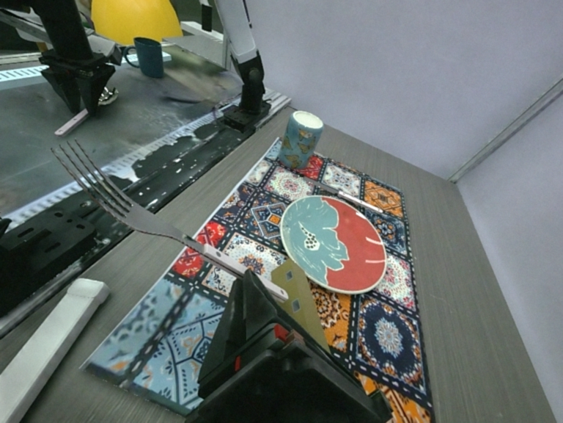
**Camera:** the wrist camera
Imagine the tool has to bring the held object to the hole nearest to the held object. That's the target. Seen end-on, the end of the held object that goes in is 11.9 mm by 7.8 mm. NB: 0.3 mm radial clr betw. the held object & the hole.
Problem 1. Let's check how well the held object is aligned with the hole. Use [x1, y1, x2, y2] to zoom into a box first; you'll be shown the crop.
[240, 260, 340, 360]
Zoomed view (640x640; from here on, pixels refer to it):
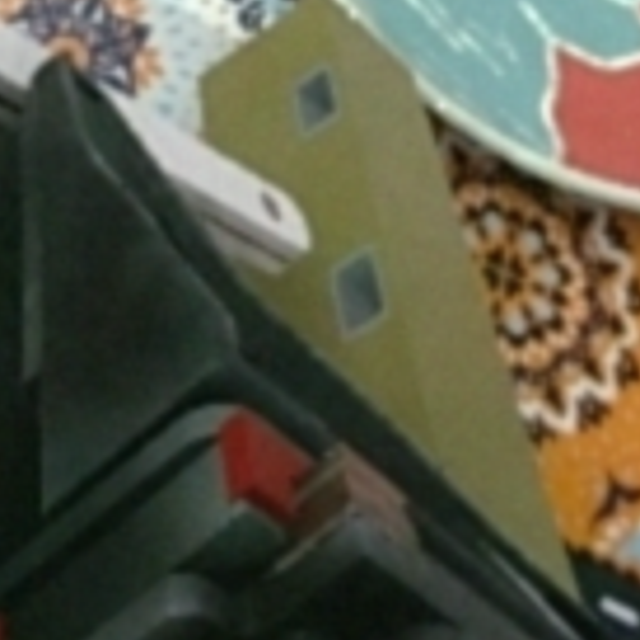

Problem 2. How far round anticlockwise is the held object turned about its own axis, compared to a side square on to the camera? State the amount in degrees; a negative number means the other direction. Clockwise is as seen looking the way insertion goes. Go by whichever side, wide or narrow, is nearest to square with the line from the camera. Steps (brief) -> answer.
Across its leading end, its midline runs from (275, 254) to (308, 228)
Square to the camera, that would run from (281, 262) to (301, 220)
So it's rolled about 34° clockwise
Answer: -34

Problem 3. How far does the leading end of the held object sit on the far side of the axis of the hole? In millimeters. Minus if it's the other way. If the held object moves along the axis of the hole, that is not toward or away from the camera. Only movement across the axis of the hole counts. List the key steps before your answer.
Leading end at (291, 241), hole at (358, 291)
Gap along the axis ≈ 14.1 mm
Pushed straight in, it lands at (339, 278)
Its miss has a component of 23.3 px further from the camera
Scale that way ≈ 4.09 px/mm
Offset = 23.3 / 4.09 = 5.7 mm
Answer: 5.7

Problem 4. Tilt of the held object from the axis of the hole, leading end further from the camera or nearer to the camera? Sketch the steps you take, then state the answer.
If it were straight, the held object would be seen about 49° from end-on
It's seen about 41° from end-on
Its back end leans 49 - 41 = 8° nearer to the camera, so its leading end points further from the camera
Answer: Further
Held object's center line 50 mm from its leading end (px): (104, 132)
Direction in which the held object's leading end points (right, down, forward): [0.59, 0.57, 0.57]
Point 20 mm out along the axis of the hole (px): (289, 238)
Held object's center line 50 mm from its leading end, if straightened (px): (99, 92)
